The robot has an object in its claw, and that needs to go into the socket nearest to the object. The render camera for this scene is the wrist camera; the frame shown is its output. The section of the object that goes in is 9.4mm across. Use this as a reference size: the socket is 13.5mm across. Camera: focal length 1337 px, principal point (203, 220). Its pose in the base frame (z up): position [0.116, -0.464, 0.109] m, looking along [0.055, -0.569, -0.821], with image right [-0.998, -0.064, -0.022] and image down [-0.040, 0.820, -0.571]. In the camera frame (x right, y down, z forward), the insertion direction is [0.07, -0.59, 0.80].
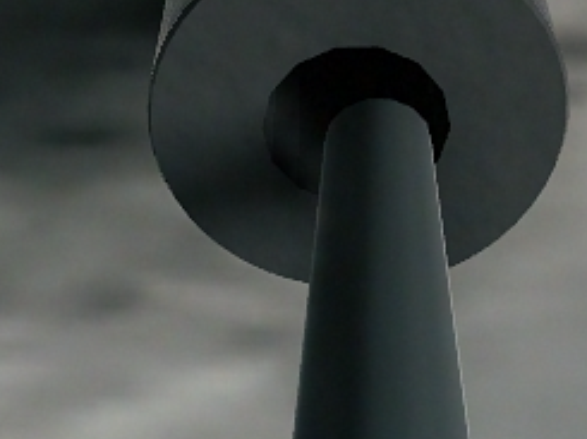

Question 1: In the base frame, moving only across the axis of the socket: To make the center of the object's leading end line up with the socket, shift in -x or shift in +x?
+x
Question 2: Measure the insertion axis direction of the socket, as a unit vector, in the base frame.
[0.00, -0.95, -0.32]
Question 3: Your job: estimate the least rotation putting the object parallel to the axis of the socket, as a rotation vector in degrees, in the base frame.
[4, 0, 1]
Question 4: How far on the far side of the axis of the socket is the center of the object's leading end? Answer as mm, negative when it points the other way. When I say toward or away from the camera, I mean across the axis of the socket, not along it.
0
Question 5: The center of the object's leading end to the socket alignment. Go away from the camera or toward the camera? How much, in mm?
0 mm
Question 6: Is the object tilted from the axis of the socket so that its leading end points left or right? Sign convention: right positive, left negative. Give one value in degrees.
2
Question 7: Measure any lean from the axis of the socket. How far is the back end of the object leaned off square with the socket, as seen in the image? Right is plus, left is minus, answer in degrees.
-2°
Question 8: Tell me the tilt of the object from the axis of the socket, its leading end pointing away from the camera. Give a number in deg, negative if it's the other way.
-4
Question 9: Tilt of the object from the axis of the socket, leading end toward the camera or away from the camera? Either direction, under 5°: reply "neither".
neither
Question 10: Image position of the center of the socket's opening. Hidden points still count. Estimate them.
(355, 127)
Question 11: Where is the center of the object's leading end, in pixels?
(377, 141)
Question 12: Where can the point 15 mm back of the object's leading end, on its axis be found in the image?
(379, 283)
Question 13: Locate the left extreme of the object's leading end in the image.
(323, 144)
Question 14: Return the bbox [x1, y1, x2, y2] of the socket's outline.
[262, 46, 449, 201]
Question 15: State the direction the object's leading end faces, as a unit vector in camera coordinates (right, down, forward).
[0.09, -0.64, 0.76]
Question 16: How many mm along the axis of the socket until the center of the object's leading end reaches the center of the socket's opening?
1 mm
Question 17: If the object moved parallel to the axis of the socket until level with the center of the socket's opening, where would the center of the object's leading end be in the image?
(376, 131)
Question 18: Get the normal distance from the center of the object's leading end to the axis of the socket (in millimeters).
2 mm
